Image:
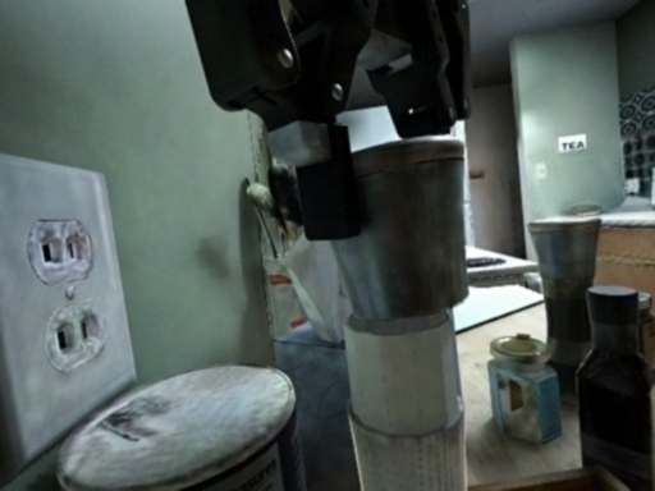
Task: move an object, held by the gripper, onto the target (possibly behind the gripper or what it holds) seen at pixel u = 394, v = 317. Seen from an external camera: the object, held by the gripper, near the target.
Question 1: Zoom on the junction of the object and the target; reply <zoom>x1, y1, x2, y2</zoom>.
<zoom>280, 140, 570, 430</zoom>
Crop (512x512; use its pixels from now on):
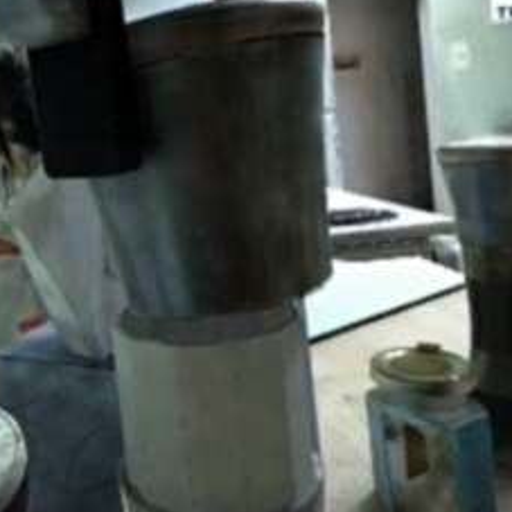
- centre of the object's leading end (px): [226, 285]
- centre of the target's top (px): [201, 313]
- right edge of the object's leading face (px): [332, 269]
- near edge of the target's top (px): [202, 345]
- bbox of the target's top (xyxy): [112, 288, 298, 346]
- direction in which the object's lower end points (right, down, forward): [0.21, 0.98, 0.05]
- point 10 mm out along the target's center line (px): [197, 271]
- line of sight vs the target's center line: 73°
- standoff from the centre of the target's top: 4.6 mm
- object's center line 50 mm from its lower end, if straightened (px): [205, 76]
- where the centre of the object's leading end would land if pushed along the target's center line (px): [228, 304]
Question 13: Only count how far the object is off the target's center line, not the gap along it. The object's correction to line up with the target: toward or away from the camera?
Toward
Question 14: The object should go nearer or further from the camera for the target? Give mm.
Nearer, 5.7 mm.
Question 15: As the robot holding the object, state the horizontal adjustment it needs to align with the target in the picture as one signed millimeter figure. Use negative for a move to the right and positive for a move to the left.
+6.3 mm
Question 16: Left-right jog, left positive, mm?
6.3 mm
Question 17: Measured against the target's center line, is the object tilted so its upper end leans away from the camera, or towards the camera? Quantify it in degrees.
0°
